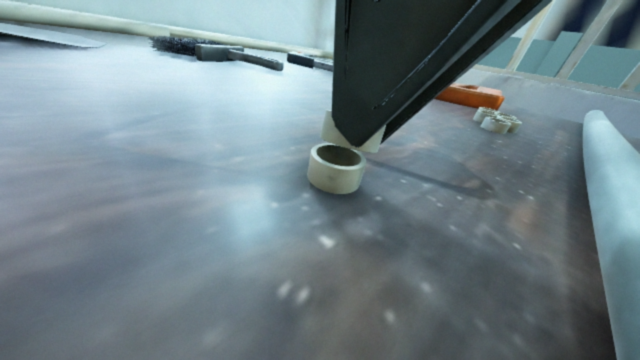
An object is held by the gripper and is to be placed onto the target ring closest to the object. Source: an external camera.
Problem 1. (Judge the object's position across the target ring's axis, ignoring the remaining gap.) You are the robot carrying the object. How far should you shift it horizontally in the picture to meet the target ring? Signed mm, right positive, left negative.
-2 mm
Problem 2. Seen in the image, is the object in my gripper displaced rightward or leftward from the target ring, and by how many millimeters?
Rightward, 2 mm
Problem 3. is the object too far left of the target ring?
no
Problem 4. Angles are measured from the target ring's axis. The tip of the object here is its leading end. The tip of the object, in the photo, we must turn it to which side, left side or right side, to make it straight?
right
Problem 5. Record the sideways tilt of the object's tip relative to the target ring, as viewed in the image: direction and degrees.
Left, 2°
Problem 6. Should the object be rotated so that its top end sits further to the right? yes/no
no
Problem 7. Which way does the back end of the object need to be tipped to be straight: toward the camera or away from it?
The back end needs to be tipped toward the camera.
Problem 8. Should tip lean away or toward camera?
away
